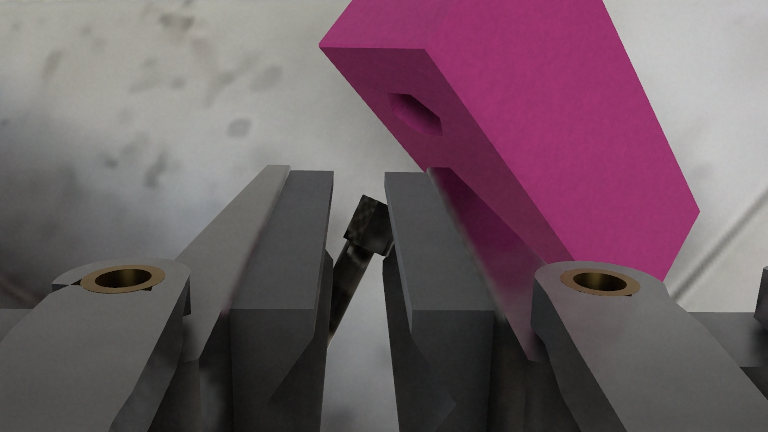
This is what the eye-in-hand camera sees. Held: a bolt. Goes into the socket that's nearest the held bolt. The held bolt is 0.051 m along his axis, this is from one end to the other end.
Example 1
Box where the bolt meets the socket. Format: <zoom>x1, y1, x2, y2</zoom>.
<zoom>240, 30, 630, 420</zoom>
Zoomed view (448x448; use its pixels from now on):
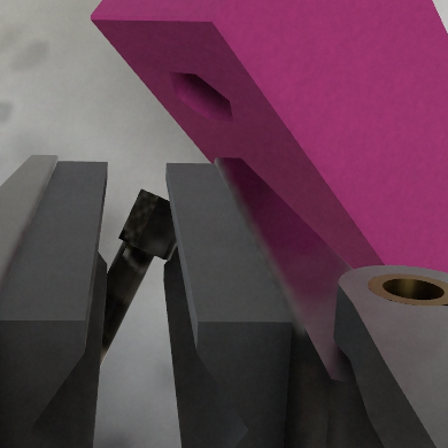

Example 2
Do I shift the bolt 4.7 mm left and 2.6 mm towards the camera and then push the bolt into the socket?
Not yet. Tilt the bolt's rear end 9 deg left and 14 deg towards the camera, pivoting on its leading end. Then make that move, and guide it straight in.
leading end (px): (167, 200)
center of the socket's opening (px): (201, 97)
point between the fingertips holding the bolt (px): (136, 226)
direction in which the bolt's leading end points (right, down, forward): [0.43, -0.90, 0.01]
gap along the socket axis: 16.3 mm
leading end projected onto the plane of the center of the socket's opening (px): (222, 119)
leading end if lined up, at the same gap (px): (144, 178)
